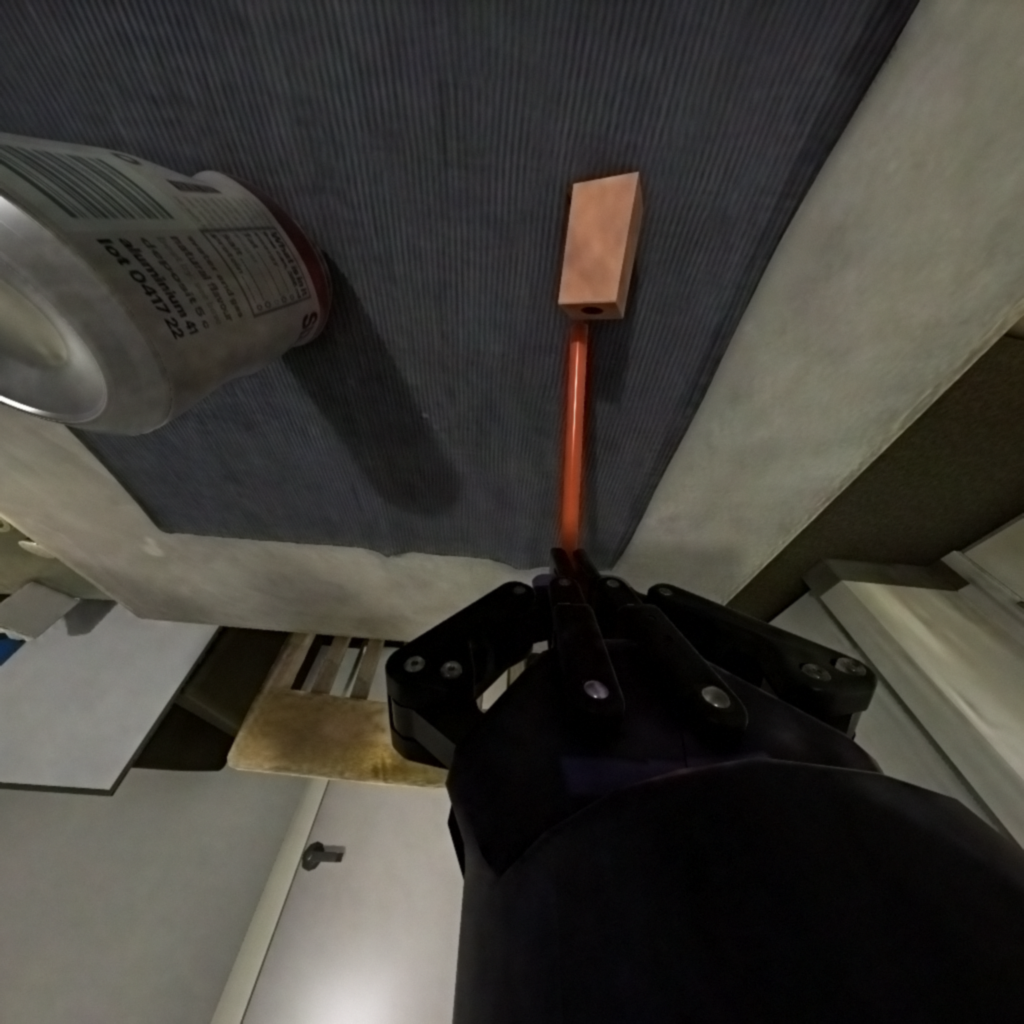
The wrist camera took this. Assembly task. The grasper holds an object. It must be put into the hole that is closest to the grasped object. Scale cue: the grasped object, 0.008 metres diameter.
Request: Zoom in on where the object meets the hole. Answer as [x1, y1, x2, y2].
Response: [540, 290, 640, 390]
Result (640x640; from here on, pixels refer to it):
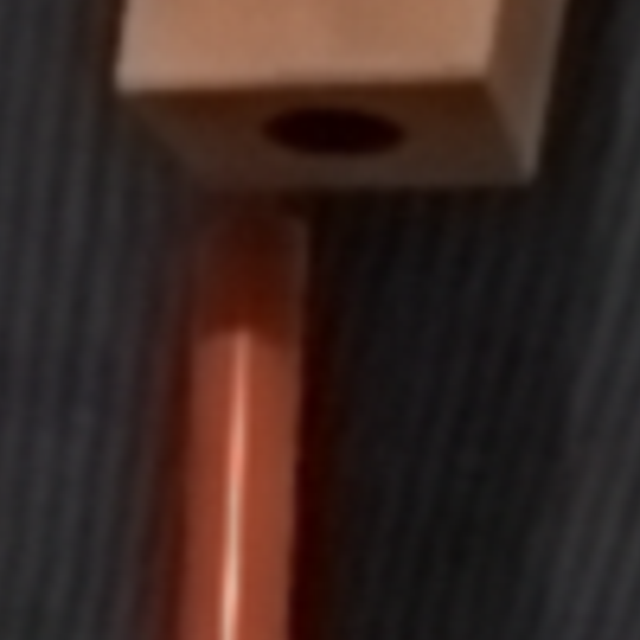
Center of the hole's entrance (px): (333, 133)
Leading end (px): (252, 237)
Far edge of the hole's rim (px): (328, 155)
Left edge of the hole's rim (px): (260, 128)
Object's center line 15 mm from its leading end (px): (242, 446)
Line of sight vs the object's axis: 66.5°
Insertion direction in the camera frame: [0.10, -0.95, -0.30]
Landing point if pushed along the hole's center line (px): (255, 217)
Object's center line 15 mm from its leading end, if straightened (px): (219, 454)
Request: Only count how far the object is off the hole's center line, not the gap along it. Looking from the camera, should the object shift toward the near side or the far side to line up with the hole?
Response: Near side
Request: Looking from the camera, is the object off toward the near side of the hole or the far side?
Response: Far side
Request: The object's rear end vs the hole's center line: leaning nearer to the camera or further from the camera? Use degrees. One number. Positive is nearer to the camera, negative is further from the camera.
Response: 10.0
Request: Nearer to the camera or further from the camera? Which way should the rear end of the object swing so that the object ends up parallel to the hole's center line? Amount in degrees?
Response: 10.0° further
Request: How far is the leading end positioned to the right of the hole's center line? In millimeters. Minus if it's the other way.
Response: -4.5
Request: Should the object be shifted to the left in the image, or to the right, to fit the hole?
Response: It should be shifted to the right.
